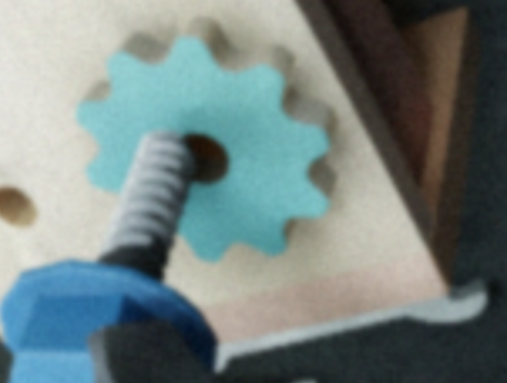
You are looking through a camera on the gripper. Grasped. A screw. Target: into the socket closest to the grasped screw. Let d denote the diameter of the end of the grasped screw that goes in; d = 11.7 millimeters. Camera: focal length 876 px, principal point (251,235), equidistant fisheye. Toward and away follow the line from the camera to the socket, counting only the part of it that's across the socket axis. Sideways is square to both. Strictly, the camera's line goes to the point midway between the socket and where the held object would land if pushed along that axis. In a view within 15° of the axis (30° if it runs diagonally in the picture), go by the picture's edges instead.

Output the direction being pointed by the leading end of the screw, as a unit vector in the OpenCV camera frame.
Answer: [0.14, -0.70, 0.70]
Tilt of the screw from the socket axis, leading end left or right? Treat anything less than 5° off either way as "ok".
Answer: Left
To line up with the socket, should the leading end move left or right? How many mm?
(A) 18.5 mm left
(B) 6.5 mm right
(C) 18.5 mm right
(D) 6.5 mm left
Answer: B
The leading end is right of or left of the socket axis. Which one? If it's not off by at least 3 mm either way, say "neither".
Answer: Left
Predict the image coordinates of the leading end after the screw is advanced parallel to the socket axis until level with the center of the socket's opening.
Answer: (173,138)
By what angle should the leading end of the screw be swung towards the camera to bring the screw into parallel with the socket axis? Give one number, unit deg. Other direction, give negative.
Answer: -1.0
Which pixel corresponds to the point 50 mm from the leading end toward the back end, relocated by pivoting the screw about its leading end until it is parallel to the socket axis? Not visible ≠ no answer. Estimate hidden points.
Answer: (58,336)
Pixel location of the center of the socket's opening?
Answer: (199,159)
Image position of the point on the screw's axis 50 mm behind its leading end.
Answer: (97,358)
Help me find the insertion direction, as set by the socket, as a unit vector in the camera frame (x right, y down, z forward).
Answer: [0.26, -0.63, 0.74]
